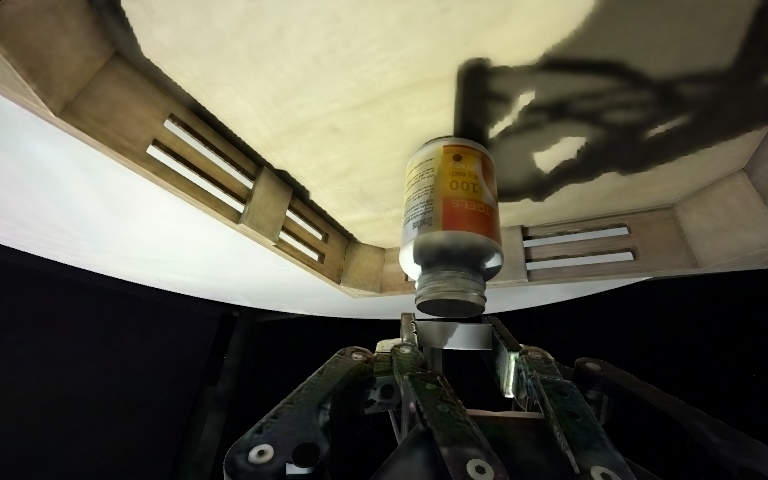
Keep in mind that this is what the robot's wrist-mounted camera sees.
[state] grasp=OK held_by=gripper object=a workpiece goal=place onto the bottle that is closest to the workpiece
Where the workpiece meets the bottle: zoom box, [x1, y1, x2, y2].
[370, 250, 510, 390]
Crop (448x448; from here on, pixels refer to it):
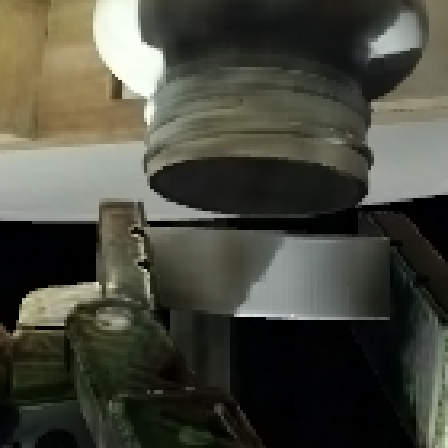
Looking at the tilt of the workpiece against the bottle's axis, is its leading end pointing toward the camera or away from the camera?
Toward
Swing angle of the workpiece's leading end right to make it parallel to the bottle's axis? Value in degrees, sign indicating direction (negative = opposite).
0
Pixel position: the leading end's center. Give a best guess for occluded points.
(258, 232)
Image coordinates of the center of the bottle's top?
(255, 189)
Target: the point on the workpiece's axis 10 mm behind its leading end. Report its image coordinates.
(258, 298)
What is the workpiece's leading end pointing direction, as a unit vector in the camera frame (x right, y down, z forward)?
[0.04, -0.96, 0.27]
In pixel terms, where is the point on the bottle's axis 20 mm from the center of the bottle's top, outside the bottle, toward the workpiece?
(256, 320)
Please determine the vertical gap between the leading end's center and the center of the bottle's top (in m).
0.0060 m
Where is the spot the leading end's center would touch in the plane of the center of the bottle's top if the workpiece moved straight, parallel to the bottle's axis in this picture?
(257, 195)
